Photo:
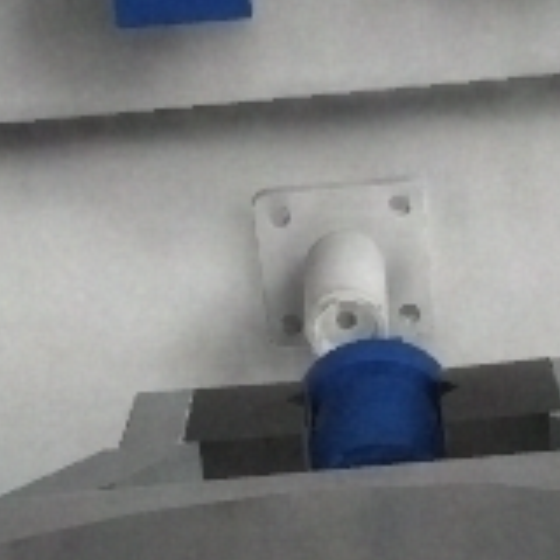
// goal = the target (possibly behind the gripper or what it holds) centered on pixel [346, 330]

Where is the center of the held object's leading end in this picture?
(375, 397)

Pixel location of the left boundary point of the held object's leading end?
(297, 401)

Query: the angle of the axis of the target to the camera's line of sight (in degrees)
27°

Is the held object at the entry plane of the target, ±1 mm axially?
No

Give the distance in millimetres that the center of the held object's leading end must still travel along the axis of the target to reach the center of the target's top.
21.7 mm

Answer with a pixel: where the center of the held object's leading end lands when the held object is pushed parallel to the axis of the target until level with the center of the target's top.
(369, 290)

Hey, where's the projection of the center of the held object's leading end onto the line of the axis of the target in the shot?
(350, 440)

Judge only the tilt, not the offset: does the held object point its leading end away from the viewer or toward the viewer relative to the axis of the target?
Toward

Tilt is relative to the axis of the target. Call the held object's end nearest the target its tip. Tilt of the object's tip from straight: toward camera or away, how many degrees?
Toward, 9°

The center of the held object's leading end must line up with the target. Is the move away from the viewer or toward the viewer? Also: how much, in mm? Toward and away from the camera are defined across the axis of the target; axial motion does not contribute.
Away, 4.2 mm

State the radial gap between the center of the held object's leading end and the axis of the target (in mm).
4.8 mm
